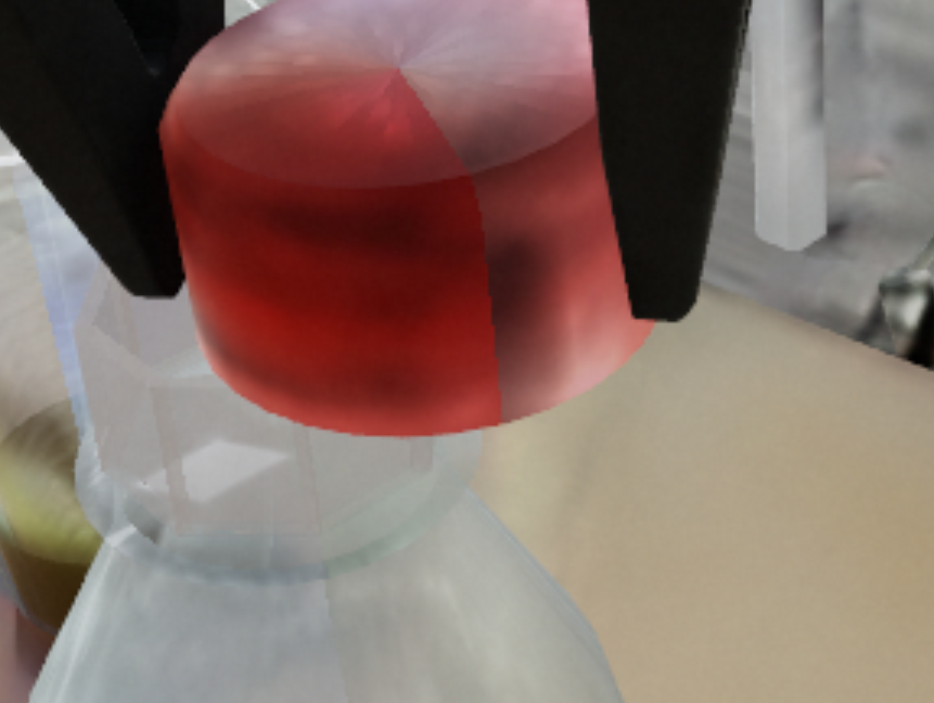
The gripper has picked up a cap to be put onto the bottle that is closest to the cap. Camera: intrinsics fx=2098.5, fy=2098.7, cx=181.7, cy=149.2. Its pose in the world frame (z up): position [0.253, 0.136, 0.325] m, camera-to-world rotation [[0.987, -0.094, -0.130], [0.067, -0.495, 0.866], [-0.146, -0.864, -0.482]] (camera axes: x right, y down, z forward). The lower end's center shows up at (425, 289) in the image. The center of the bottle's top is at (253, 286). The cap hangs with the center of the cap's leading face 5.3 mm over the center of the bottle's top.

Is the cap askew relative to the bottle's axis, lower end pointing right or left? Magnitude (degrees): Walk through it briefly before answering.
Lower end at (425, 289)
10 mm back along its center line: (408, 163)
If it were straight, that would be at (411, 162)
The difference has a component of 3.3 px left
At about 15.27 px/mm, that's 3.3 / 15.27 = 0.2 mm
Its rear end leans asin(0.2 / 10) = 1° that way, so its lower end points right
Answer: Right, 1°
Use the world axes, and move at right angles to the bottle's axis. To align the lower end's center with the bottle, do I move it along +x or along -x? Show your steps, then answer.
Move right ≈ -12.0 mm, along [1.00, 0.08, 0.00]
Move to the far side ≈ 11.4 mm, along [-0.08, 1.00, 0.00]
x: -12.0 × 1.0 + 11.4 × -0.08 = -12.9 mm
Answer: -x
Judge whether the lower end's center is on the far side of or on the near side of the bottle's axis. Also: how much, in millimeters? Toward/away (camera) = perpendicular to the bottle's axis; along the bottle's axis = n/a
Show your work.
Lower end at (425, 289), bottle at (253, 286)
Gap along the axis ≈ 5.3 mm
Pushed straight on, it lands at (431, 353)
Its miss has a component of 89.1 px to the near side
Scale that way ≈ 7.81 px/mm
Offset = 89.1 / 7.81 = 11.4 mm
Answer: Near side, 11.4 mm
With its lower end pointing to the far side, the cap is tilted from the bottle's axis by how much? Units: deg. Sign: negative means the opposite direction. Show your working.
If it were straight, the cap would be seen about 57° from end-on
It's seen about 57° from end-on
Its rear end leans 57 - 57 = 0°
Answer: 0
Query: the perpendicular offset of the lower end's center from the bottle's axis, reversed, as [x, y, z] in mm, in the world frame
[-12.9, 10.4, 0.0]
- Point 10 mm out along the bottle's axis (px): (235, 170)
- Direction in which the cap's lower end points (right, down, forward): [0.17, 0.86, 0.48]
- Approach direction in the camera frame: [0.15, 0.86, 0.48]
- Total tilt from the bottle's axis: 1°
